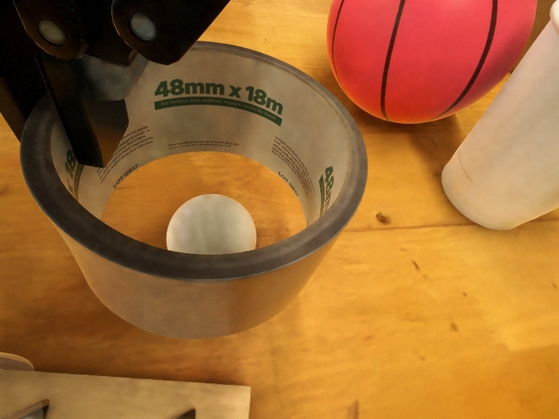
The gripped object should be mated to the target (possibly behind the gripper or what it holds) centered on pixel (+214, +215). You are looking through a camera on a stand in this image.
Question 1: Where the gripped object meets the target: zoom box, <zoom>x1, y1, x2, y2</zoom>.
<zoom>30, 89, 360, 419</zoom>
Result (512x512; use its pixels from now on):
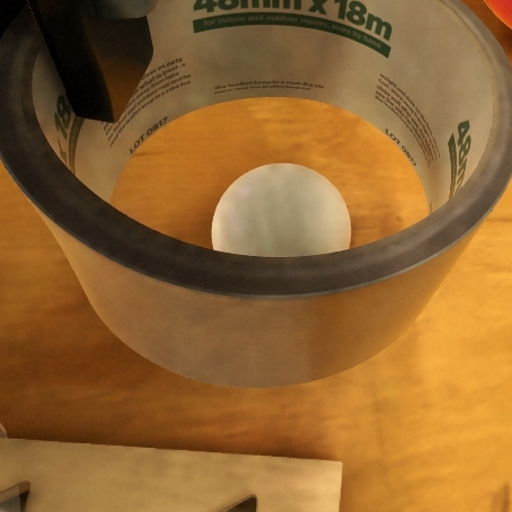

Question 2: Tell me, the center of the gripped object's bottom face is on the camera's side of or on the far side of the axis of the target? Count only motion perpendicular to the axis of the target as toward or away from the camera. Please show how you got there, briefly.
Lower end at (279, 208), target at (285, 197)
Gap along the axis ≈ 2.6 mm
Pushed straight on, it lands at (279, 213)
Its miss has a component of 16.8 px towards the camera
Scale that way ≈ 3.33 px/mm
Offset = 16.8 / 3.33 = 5.0 mm
Final answer: Camera's side

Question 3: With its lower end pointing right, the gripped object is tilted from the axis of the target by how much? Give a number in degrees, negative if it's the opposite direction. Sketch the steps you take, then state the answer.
Lower end at (279, 208)
30 mm back along its center line: (285, 132)
If it were straight, that would be at (283, 136)
The difference has a component of 1.5 px right
At about 4.92 px/mm, that's 1.5 / 4.92 = 0.3 mm
Its upper end leans asin(0.3 / 30) = 1° that way, so its lower end points left
Final answer: -1

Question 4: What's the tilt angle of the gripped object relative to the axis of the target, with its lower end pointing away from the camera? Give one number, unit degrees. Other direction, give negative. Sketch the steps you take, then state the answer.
Lower end at (279, 208)
30 mm back along its center line: (285, 132)
If it were straight, that would be at (283, 136)
The difference has a component of 4.2 px away from the camera
At about 3.84 px/mm, that's 4.2 / 3.84 = 1.1 mm
Its upper end leans asin(1.1 / 30) = 2° that way, so its lower end points towards the camera
Final answer: -2

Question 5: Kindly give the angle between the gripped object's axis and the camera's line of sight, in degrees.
32

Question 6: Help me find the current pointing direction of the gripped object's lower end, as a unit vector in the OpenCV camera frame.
[-0.20, 0.56, 0.80]
